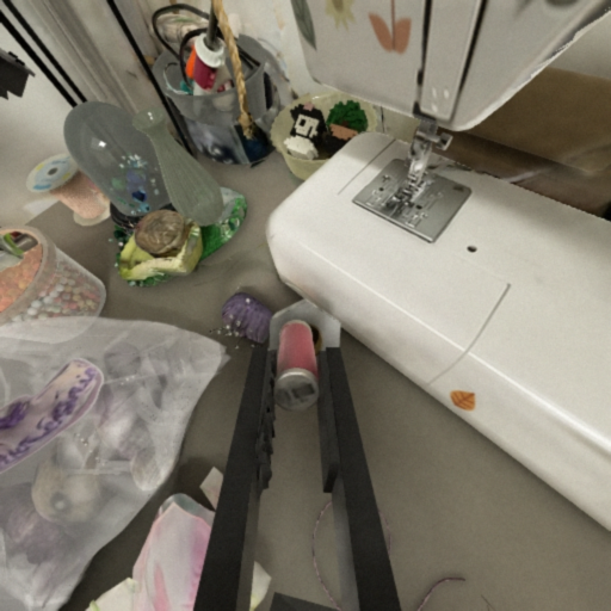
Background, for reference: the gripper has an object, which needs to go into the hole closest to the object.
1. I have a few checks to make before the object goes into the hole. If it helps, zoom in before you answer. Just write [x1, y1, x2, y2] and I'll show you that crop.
[220, 300, 350, 430]
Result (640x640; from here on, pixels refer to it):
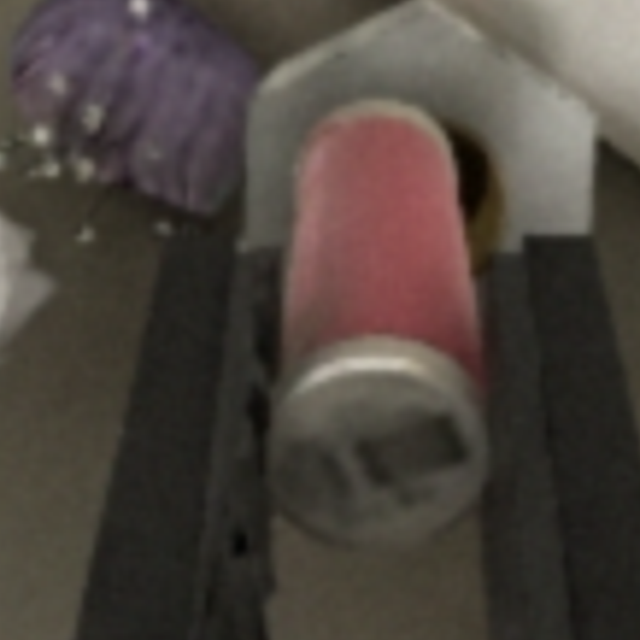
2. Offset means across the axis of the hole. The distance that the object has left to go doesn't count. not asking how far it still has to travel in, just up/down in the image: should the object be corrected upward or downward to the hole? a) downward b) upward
a
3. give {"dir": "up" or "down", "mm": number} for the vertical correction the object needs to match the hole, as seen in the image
{"dir": "down", "mm": 5}
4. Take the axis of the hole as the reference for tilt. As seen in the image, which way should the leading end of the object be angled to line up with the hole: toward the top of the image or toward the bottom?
bottom
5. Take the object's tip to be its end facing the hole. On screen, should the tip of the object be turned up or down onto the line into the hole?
down
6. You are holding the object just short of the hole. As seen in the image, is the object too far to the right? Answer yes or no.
No
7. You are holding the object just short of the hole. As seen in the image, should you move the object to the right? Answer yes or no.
Yes
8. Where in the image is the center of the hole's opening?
(419, 207)
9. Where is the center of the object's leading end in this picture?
(375, 172)
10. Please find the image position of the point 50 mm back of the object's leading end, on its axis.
(377, 410)
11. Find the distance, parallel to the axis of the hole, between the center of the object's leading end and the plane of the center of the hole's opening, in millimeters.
Unclear from nearly end-on: about 0 to 16 mm. A side view would help.
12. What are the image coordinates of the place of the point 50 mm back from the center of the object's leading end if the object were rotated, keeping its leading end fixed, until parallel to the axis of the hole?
(370, 281)
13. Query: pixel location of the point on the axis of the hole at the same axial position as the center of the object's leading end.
(419, 213)
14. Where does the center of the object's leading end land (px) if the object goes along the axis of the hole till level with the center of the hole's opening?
(375, 167)
